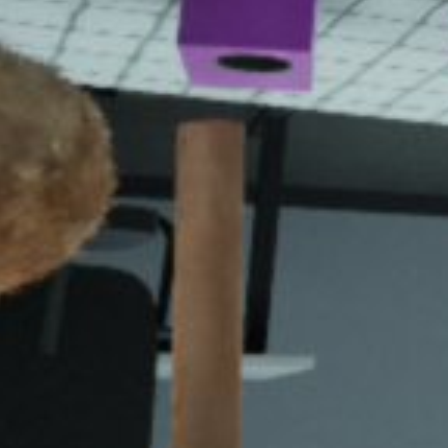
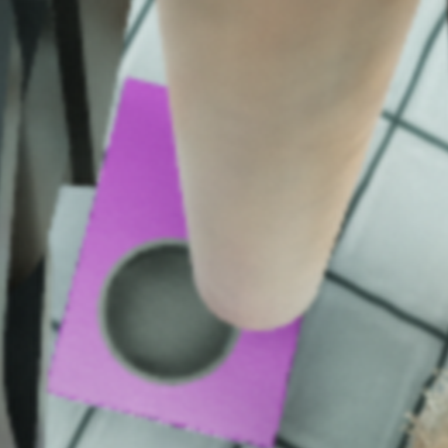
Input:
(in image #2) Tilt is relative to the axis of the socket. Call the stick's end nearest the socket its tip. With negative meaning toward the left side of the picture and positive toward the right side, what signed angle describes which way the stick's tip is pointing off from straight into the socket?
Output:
+4°

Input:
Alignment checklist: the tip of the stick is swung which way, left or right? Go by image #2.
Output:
right

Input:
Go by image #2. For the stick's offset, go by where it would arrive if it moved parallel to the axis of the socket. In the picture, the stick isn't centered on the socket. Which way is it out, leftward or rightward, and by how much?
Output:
Rightward, 18.3 mm

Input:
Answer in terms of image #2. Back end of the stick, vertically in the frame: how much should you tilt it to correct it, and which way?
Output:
5°, down

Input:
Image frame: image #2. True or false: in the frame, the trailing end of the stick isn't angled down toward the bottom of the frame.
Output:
True

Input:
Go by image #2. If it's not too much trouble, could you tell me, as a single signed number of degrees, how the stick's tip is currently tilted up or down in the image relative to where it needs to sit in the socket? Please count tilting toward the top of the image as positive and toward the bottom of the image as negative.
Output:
-5°

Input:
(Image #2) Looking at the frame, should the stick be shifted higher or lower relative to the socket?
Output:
Lower

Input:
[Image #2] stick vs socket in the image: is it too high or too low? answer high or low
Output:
high

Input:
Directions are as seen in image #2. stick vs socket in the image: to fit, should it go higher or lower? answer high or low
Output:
low
